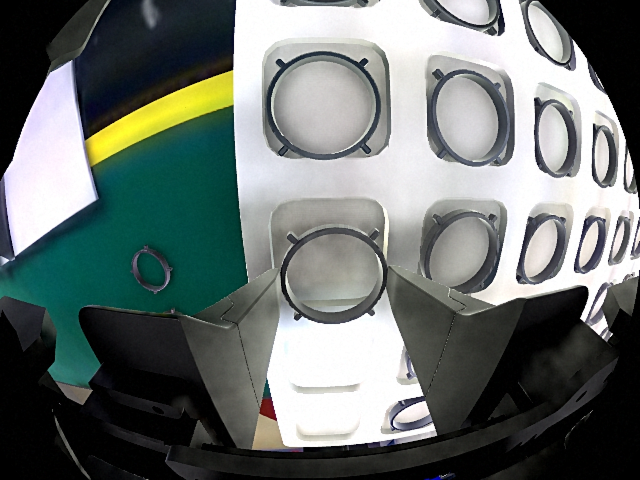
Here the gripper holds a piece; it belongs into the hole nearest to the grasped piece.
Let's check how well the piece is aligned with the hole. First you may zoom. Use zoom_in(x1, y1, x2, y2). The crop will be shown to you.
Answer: zoom_in(180, 130, 450, 400)
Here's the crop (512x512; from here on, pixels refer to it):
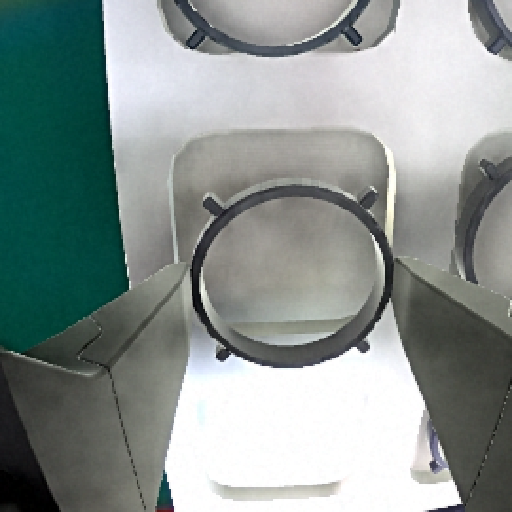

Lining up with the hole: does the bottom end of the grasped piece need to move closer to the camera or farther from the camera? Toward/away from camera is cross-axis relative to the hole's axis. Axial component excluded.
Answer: closer

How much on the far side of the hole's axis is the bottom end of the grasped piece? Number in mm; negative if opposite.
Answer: 7.7

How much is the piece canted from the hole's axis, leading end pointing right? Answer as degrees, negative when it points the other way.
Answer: 0
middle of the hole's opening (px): x=283, y=239
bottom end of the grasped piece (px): x=290, y=272
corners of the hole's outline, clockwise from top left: x=163, y=131, x=399, y=126, x=384, y=329, x=181, y=337
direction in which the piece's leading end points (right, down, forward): [-0.05, -0.31, 0.95]
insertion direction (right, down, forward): [-0.04, -0.32, 0.95]
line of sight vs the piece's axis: 26 deg
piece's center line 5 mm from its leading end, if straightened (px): x=292, y=281
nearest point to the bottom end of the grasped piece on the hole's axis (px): x=284, y=242
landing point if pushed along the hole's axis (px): x=290, y=268
